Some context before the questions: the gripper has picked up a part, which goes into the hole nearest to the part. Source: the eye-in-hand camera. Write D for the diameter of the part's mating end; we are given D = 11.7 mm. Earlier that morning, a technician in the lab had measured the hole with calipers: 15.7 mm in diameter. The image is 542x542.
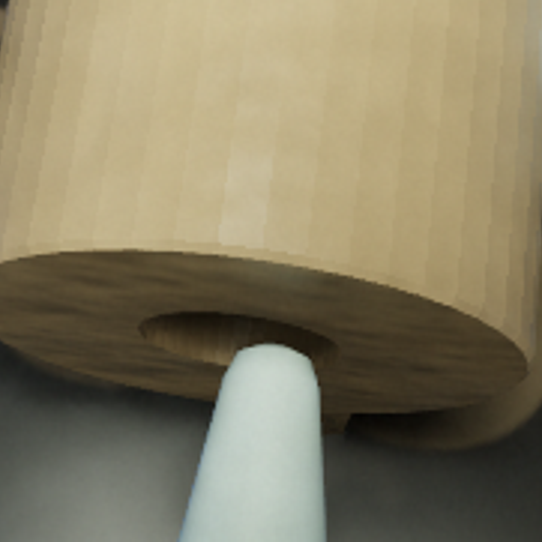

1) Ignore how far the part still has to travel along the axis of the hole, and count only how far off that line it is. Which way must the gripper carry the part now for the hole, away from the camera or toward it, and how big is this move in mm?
Away from the camera, 12.6 mm.
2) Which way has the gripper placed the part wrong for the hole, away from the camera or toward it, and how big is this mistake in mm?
Toward the camera, 12.6 mm.
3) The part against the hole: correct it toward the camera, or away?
away
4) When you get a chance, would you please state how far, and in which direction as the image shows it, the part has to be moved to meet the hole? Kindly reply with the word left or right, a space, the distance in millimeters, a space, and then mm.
left 2.6 mm
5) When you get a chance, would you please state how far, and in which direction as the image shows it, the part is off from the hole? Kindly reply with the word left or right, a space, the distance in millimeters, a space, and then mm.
right 2.6 mm
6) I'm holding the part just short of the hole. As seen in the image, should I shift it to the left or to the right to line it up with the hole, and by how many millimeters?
To the left, 2.6 mm
